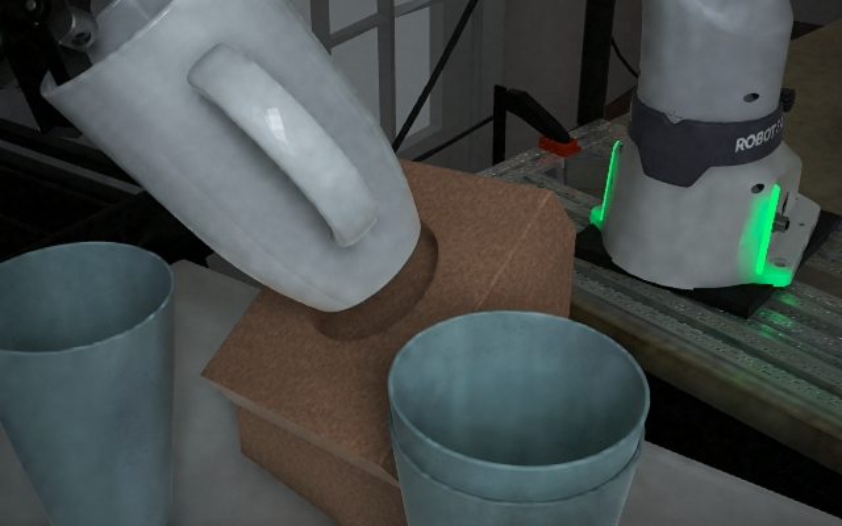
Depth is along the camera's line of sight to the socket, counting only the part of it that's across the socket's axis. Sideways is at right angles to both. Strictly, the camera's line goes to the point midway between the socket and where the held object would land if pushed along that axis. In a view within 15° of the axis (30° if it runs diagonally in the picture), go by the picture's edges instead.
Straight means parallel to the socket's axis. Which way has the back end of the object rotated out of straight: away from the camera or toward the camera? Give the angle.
Away from the camera, 13°
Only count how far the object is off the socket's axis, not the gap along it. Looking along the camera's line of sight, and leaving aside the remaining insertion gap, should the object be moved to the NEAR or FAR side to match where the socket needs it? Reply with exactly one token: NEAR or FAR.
FAR
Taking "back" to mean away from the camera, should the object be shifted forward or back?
back
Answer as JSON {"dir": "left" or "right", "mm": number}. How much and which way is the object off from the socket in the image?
{"dir": "right", "mm": 2.9}
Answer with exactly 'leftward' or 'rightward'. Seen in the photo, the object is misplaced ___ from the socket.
rightward
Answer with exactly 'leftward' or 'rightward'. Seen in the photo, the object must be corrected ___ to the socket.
leftward
